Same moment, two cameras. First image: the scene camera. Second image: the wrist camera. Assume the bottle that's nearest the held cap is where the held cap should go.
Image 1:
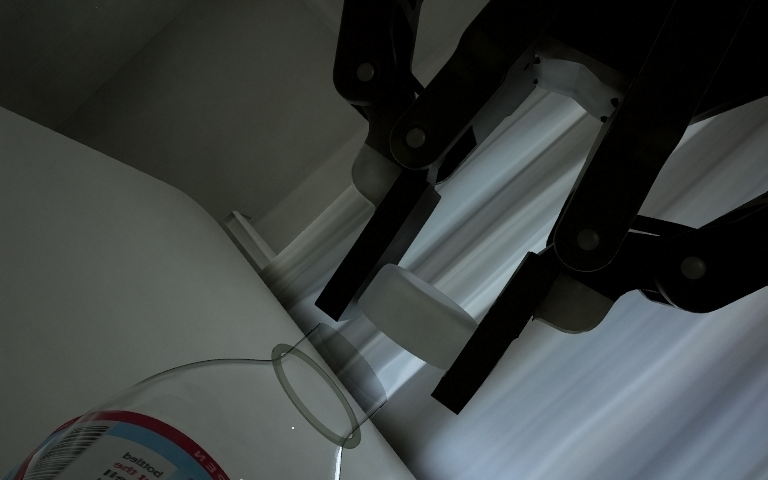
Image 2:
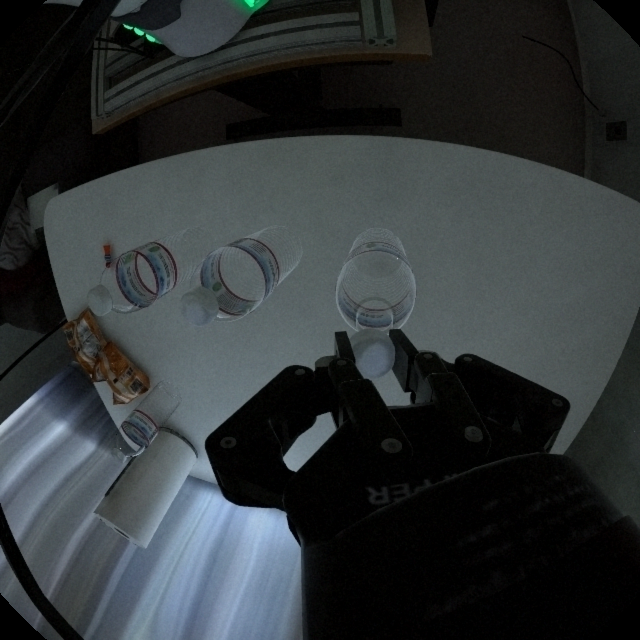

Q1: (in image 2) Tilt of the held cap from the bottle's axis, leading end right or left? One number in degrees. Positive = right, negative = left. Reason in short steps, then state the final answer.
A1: Leading end at [368, 350]
10 mm back along its center line: [372, 358]
If it were straight, that would be at [368, 359]
The difference has a component of 3.9 px right
At about 1.79 px/mm, that's 3.9 / 1.79 = 2.2 mm
Its back end leans asin(2.2 / 10) = 13° that way, so its leading end points left
Final answer: -13

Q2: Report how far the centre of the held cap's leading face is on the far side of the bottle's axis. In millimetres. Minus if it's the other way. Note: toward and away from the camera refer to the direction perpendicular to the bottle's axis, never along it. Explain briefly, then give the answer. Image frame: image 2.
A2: Image 2: leading end at [368, 350], bottle at [374, 325]
Image 1: leading end at [405, 333], bottle at [352, 361]
Let g be the gap along the axis, d the offset away from image 2's camera, and s the offset to the right in image 2
s ≈ -2.3 mm
In image 2 it looks 14.9 mm out along the axis: 0.46 g + 0.89 d + 0.01 s = 14.9
In image 1 it looks 13.8 mm out along the axis: 0.97 g + 0.23 d + 0.02 s = 13.8
Solving: g = 11.7 mm, d = 10.7 mm
Final answer: 10.7

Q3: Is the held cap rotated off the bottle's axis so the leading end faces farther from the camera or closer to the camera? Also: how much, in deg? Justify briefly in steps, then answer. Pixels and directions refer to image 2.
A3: Leading end at [368, 350]
10 mm back along its center line: [372, 358]
If it were straight, that would be at [368, 359]
The difference has a component of 1.6 px closer to the camera
At about 1.48 px/mm, that's 1.6 / 1.48 = 1.1 mm
Its back end leans asin(1.1 / 10) = 6° that way, so its leading end points farther from the camera
Final answer: farther, 6°
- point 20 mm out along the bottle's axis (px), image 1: [420, 301]
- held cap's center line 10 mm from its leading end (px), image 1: [429, 299]
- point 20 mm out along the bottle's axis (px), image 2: [373, 342]
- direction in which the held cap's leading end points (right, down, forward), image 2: [-0.03, -0.35, 0.94]
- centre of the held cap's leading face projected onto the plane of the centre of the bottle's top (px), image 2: [369, 340]
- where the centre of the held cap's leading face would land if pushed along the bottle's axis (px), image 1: [369, 365]

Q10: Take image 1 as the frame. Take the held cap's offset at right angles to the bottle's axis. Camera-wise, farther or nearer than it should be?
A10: Farther
